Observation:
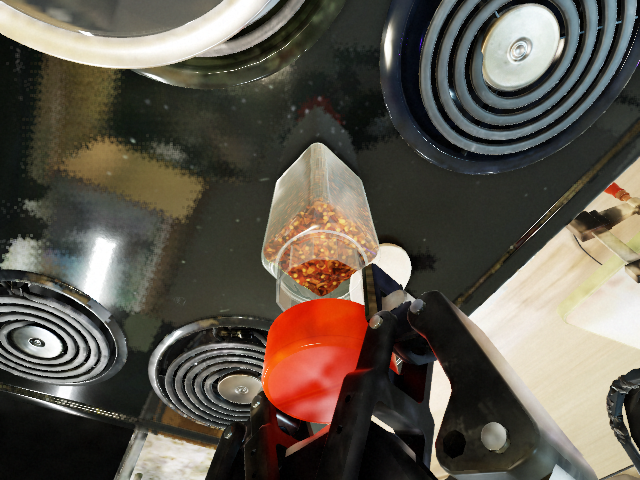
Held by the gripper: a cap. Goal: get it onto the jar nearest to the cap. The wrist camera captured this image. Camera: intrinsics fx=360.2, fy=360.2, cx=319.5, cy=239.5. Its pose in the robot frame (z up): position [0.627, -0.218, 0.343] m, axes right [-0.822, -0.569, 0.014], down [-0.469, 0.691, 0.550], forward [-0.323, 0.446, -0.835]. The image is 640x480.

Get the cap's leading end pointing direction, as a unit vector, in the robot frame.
[-0.01, -0.02, -1.00]

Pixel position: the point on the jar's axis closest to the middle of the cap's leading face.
(323, 343)

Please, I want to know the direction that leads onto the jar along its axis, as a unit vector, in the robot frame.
[0.00, 0.00, -1.00]

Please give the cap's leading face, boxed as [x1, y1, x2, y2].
[267, 298, 391, 381]

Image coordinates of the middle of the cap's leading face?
(329, 343)

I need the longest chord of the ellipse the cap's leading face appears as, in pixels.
124

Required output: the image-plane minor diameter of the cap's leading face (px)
84

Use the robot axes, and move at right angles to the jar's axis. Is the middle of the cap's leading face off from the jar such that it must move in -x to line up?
No

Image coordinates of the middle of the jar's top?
(322, 294)

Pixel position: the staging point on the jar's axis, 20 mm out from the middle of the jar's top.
(323, 322)

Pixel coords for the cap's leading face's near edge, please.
(327, 297)

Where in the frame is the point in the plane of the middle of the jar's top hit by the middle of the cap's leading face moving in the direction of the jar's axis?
(327, 294)

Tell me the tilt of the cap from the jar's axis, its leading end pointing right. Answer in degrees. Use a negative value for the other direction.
1.2
